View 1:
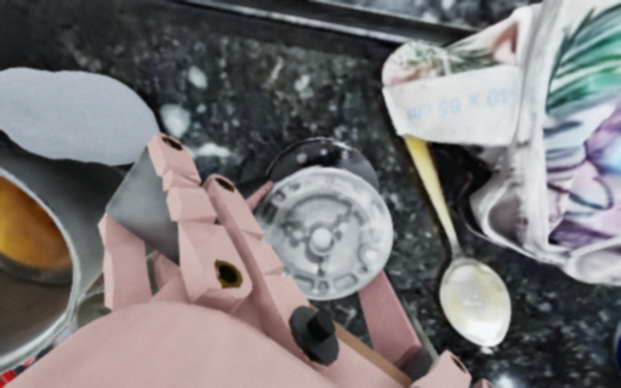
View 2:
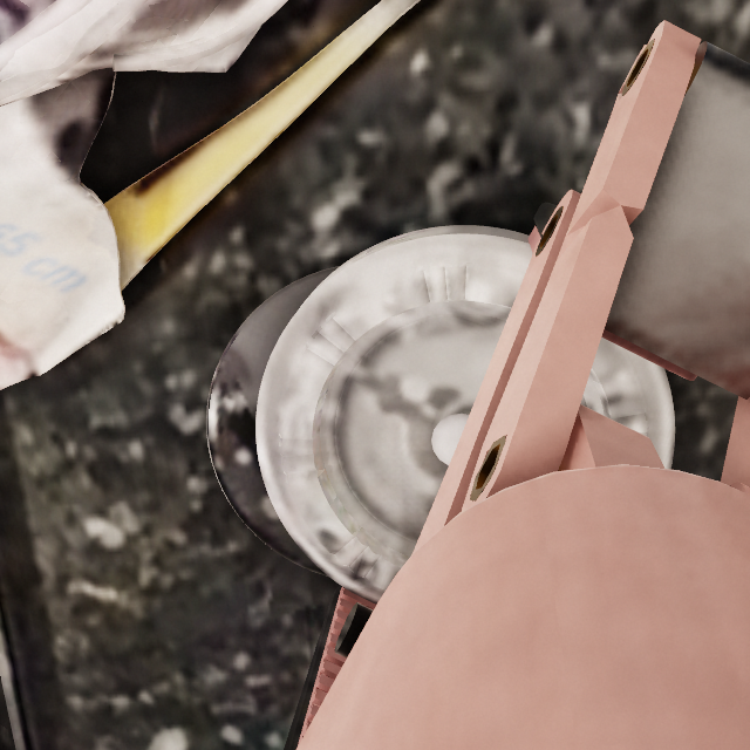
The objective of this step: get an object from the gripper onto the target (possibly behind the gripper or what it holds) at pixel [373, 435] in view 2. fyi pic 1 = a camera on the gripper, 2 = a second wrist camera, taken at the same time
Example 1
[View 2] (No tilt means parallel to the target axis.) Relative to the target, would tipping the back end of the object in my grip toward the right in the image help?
Yes
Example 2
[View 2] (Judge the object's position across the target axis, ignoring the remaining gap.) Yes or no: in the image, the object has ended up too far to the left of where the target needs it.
No
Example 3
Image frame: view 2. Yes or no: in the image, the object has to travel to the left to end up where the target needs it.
Yes
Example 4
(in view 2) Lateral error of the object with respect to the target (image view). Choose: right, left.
Right
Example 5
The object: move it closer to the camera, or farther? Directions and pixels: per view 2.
Farther
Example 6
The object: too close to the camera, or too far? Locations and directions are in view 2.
Too close
